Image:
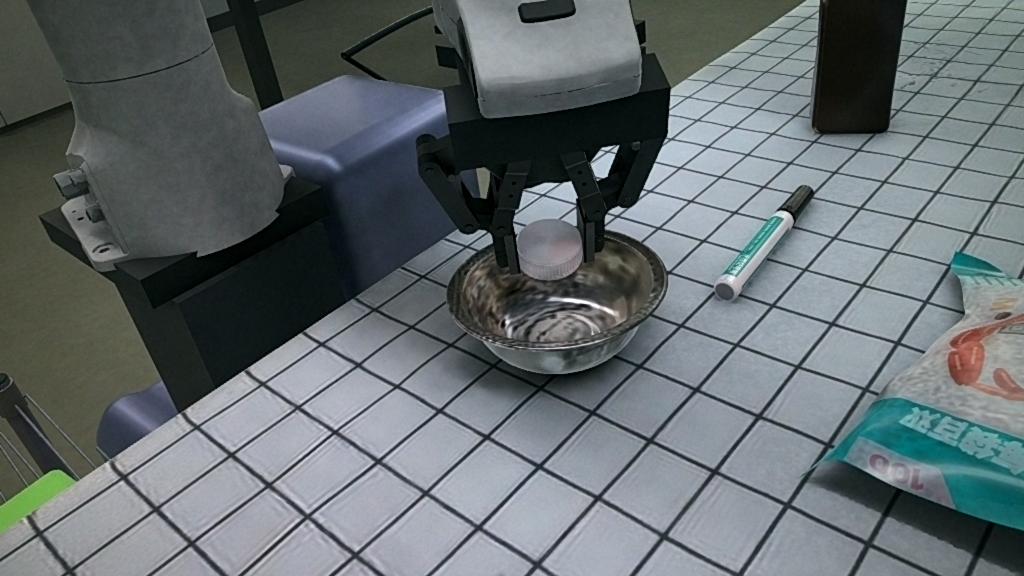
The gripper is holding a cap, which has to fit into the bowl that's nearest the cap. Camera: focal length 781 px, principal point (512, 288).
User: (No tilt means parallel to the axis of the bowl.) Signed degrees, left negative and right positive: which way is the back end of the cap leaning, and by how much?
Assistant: +2°

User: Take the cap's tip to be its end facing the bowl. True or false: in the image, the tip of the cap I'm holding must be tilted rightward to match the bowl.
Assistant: True

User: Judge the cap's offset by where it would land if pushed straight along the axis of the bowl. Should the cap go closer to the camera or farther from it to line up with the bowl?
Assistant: Closer

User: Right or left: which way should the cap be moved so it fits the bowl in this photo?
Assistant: right

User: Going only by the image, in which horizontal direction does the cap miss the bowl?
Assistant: Leftward

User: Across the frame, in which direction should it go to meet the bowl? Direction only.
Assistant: right

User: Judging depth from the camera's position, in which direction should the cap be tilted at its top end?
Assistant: Away from the camera's position

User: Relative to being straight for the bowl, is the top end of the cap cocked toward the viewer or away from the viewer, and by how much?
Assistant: Toward the viewer, 13°

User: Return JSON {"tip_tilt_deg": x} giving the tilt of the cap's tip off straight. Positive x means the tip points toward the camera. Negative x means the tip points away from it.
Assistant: {"tip_tilt_deg": -13}
